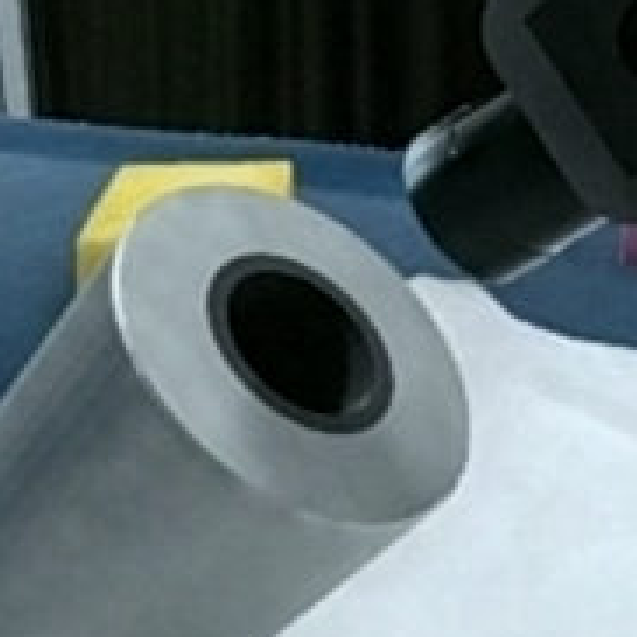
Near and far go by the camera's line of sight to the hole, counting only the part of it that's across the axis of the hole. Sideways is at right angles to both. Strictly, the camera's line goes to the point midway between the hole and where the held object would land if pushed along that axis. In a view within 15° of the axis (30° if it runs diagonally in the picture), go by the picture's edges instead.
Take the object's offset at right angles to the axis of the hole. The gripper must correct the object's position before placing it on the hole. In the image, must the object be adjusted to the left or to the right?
To the left

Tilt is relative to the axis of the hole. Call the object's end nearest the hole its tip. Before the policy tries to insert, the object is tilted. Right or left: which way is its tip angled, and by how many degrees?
Left, 12 degrees
